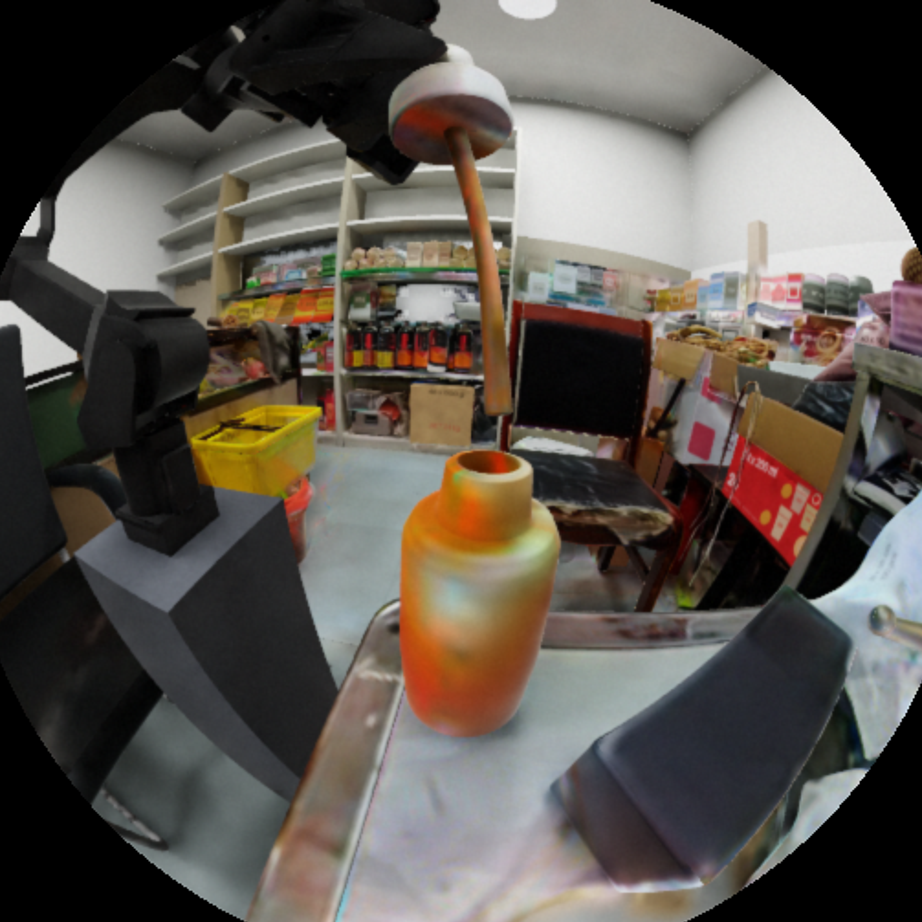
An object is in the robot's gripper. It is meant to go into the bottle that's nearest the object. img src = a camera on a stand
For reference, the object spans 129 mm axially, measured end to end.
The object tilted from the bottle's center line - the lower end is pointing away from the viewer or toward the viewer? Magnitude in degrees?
11° toward

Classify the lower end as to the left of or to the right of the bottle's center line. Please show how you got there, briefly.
Lower end at (499, 416), bottle at (489, 461)
Gap along the axis ≈ 9.2 mm
Pushed straight in, it lands at (496, 450)
Its miss has a component of 5.5 px to the right
Scale that way ≈ 4.06 px/mm
Offset = 5.5 / 4.06 = 1.4 mm
So: Right

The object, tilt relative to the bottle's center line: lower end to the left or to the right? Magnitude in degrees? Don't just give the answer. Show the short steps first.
Lower end at (499, 416)
50 mm back along its center line: (475, 231)
If it were straight, that would be at (514, 216)
The difference has a component of 40.1 px to the left
At about 4.05 px/mm, that's 40.1 / 4.05 = 9.9 mm
Its top leans asin(9.9 / 50) = 11° that way, so its lower end points to the right
So: 11° right

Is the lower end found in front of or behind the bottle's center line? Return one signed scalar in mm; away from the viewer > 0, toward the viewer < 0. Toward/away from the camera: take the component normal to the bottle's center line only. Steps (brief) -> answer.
Lower end at (499, 416), bottle at (489, 461)
Gap along the axis ≈ 9.2 mm
Pushed straight in, it lands at (496, 450)
Its miss has a component of 11.8 px away from the viewer
Scale that way ≈ 1.43 px/mm
Offset = 11.8 / 1.43 = 8.3 mm
So: +8.3

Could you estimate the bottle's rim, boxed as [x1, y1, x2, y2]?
[458, 451, 520, 474]

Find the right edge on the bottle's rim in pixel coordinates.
(520, 464)

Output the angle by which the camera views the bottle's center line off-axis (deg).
68

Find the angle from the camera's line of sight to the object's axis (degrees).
87

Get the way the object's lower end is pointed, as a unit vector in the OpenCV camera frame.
[0.12, 0.97, 0.19]
